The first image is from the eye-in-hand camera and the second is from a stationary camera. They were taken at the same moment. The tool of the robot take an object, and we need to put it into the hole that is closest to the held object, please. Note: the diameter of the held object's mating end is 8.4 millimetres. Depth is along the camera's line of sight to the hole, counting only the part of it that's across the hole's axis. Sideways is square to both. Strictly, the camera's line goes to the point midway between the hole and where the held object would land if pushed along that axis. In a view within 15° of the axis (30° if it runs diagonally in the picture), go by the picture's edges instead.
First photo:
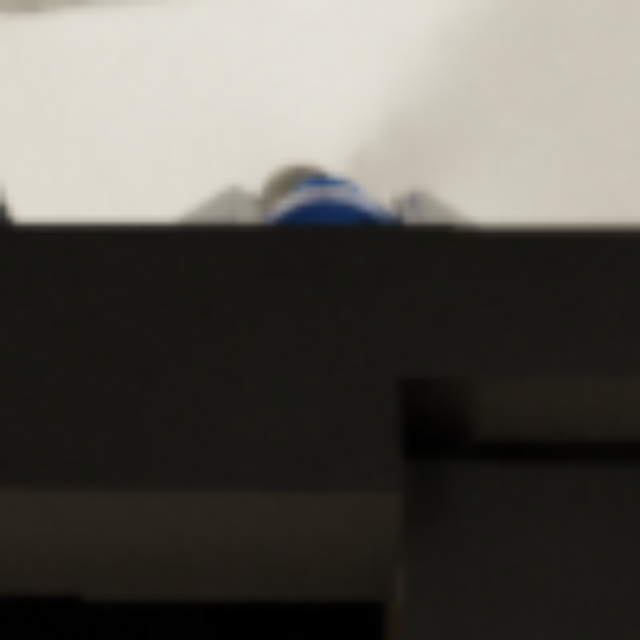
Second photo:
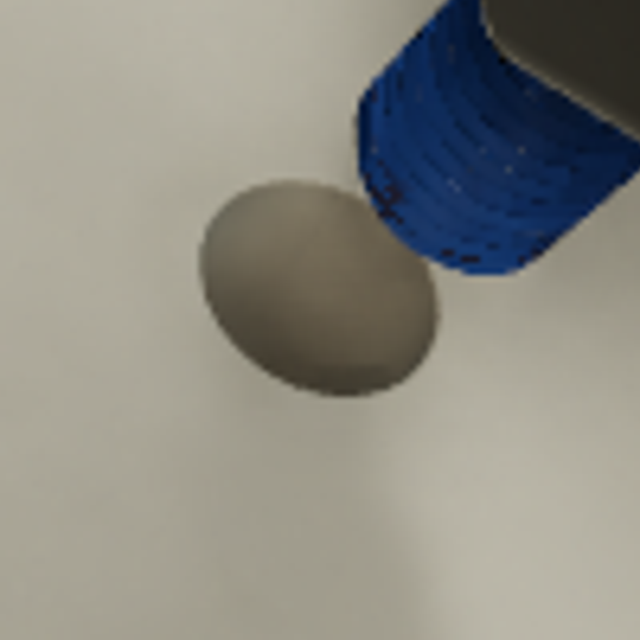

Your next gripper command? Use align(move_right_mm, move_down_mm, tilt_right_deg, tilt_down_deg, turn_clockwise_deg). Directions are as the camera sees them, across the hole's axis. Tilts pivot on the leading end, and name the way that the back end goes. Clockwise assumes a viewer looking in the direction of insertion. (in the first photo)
align(-2.0, -0.7, 2, -9, 0)
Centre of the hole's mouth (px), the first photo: [304, 210]
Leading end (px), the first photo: [327, 218]
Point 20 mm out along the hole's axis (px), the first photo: [307, 213]
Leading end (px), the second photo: [459, 164]
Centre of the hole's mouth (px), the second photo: [320, 283]
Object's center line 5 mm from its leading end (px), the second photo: [519, 105]
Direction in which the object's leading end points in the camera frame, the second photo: [-0.21, 0.48, 0.85]
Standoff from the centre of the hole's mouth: 8.5 mm
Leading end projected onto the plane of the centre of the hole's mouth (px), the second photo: [375, 288]
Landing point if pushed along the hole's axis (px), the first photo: [324, 217]
